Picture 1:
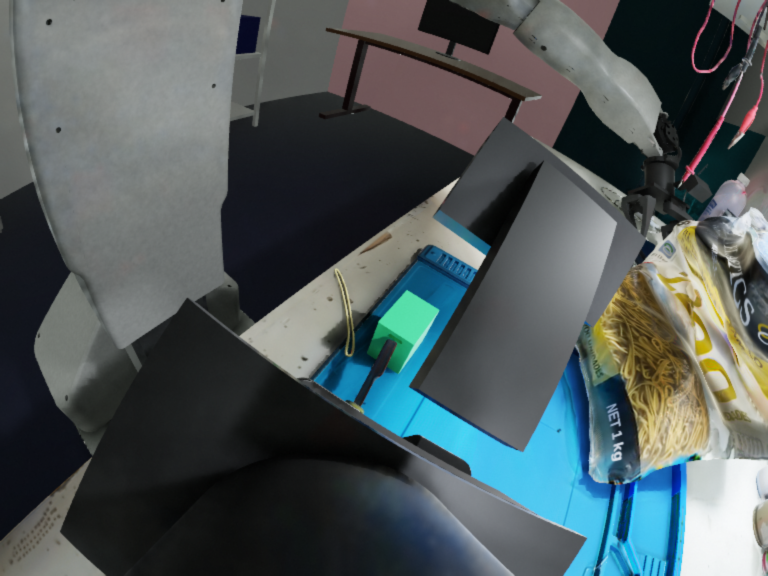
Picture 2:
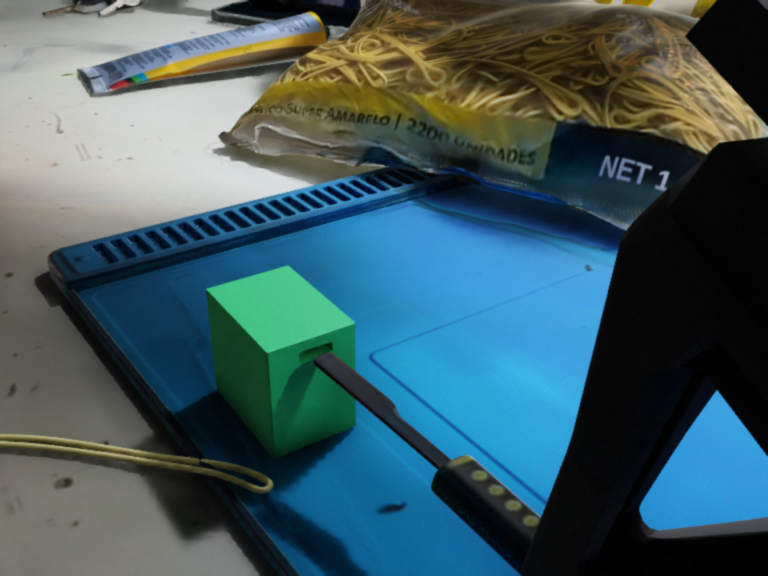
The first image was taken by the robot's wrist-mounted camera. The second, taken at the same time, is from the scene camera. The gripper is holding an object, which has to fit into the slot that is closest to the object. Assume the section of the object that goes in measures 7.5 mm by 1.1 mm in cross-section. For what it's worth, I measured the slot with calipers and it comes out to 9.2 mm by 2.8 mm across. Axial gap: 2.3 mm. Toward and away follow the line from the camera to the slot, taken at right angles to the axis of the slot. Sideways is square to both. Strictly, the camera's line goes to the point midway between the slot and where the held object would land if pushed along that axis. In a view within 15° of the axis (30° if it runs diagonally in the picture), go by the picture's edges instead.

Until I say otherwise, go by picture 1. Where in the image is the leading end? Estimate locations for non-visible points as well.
(393, 340)

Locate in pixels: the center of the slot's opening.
(395, 338)

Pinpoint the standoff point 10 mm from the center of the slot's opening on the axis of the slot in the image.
(386, 349)

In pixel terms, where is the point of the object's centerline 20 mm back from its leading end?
(377, 368)

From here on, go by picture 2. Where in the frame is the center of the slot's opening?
(315, 351)

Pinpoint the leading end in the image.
(320, 355)

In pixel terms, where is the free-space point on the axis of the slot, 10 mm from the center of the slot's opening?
(337, 372)

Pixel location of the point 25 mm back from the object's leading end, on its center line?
(388, 416)

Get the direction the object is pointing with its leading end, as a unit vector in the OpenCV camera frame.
[-0.64, -0.49, 0.59]

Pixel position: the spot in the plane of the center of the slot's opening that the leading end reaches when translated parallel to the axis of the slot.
(315, 350)

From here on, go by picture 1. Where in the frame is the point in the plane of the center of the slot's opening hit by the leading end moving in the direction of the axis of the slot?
(395, 338)

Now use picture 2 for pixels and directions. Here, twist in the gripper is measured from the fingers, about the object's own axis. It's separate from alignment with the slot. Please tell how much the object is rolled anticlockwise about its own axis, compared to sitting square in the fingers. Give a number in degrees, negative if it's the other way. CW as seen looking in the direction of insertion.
1.3

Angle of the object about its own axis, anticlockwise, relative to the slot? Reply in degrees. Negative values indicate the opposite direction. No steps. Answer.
-10.7

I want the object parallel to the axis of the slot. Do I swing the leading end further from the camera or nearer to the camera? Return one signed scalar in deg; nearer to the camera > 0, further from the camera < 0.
-9.7

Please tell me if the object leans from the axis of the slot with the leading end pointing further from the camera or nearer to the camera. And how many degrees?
nearer, 9.7°

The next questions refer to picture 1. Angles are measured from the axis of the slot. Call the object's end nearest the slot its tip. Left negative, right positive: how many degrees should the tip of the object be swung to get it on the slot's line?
7.8°

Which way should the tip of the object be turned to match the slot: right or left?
Right
